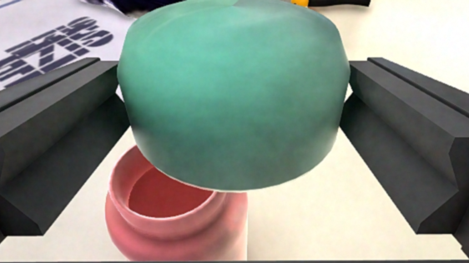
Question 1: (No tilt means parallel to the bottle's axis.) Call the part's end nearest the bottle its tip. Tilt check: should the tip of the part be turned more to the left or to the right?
right
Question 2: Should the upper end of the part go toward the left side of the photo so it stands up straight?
Yes
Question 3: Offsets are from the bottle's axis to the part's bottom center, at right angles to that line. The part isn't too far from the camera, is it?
No, it isn't.
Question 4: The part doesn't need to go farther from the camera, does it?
Yes, it does.
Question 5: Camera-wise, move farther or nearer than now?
Farther
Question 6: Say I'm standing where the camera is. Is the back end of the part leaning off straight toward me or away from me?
Away
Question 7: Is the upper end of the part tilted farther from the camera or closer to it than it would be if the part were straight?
farther
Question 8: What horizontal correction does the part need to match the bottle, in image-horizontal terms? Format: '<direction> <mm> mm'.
left 32 mm
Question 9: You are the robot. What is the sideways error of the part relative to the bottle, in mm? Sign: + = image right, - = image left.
+32 mm
